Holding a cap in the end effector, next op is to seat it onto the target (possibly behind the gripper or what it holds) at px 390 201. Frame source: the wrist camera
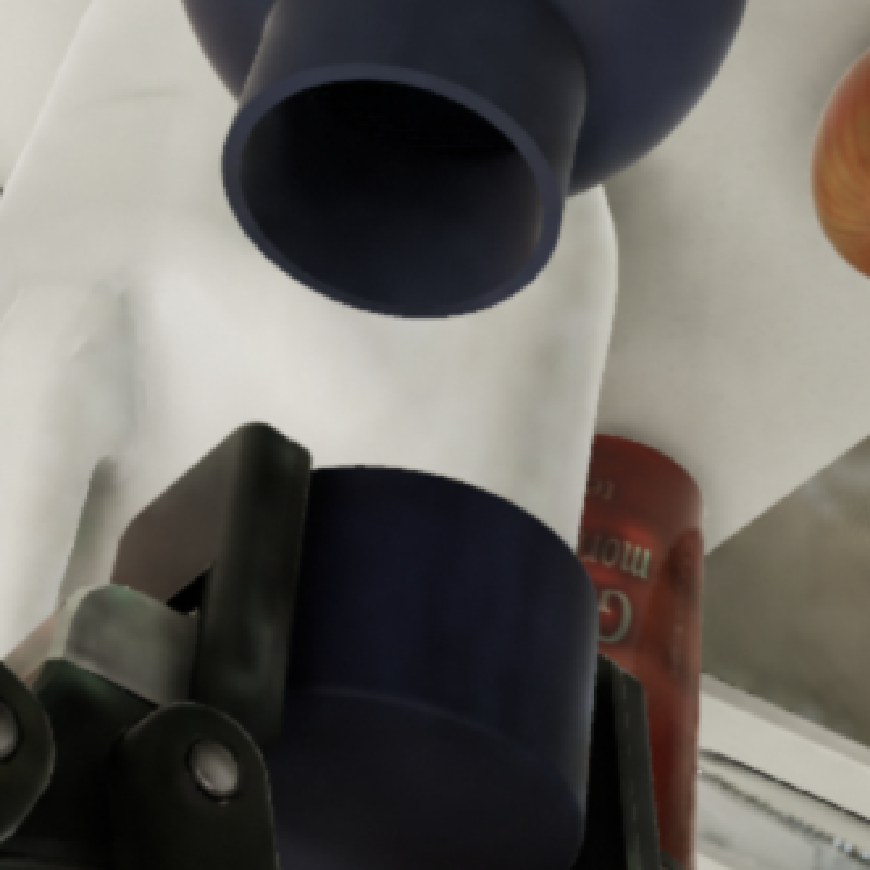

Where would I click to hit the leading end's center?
x=393, y=598

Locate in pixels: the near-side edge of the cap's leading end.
x=430, y=466

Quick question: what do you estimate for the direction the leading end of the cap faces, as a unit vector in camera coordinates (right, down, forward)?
[0.10, -0.72, 0.68]

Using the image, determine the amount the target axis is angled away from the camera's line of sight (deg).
45°

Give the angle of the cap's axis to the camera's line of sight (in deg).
53°

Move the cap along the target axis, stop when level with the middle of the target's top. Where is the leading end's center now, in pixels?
x=450, y=349

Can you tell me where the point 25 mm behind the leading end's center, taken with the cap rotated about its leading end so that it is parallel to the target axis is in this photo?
x=343, y=819

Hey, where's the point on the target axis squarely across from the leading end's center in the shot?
x=319, y=457

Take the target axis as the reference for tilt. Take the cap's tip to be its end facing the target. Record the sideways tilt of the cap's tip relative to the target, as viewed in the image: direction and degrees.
Left, 2°

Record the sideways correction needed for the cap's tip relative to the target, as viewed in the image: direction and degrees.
Right, 2°

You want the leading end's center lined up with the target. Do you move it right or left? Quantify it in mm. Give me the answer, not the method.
left, 10 mm

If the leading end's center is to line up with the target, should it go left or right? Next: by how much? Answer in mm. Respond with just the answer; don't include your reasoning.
left, 10 mm

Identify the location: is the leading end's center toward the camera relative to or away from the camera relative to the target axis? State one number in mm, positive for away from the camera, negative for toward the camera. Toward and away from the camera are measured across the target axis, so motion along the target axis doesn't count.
21

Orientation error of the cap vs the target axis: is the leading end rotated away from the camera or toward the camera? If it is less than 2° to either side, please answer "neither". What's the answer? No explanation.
away
